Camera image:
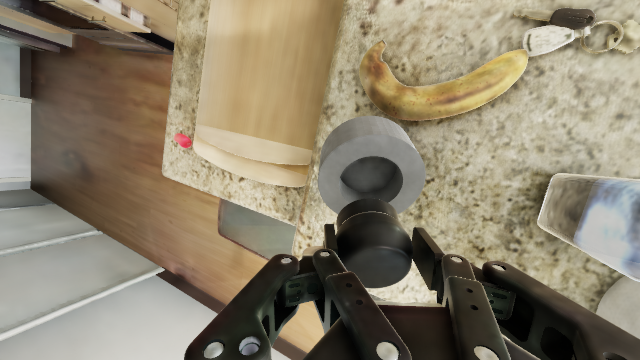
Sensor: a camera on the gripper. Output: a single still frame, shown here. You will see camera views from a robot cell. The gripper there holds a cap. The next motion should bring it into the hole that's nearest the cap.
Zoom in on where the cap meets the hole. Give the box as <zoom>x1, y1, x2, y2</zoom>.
<zoom>260, 100, 470, 310</zoom>
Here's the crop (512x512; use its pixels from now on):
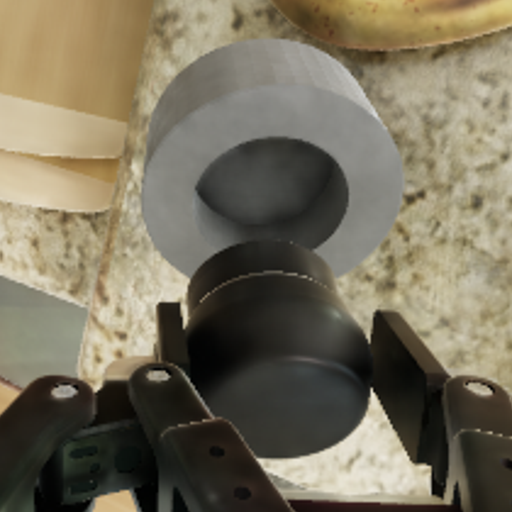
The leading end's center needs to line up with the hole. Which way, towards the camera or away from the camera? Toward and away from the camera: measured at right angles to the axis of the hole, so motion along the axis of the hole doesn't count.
Towards
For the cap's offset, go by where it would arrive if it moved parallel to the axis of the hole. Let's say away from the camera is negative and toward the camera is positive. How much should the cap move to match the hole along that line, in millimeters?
+5.3 mm
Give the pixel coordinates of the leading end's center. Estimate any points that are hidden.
(260, 298)
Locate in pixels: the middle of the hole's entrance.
(269, 205)
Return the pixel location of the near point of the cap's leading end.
(249, 240)
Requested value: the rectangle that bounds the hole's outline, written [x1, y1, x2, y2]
[192, 137, 348, 263]
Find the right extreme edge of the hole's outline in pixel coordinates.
(348, 191)
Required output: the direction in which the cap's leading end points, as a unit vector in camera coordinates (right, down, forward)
[0.04, -0.55, 0.84]
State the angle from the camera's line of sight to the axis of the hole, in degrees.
36.2
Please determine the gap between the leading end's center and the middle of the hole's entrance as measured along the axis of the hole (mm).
41.4
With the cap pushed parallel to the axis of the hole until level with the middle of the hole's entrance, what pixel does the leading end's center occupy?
(248, 220)
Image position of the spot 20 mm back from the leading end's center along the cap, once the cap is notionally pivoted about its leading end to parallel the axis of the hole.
(268, 347)
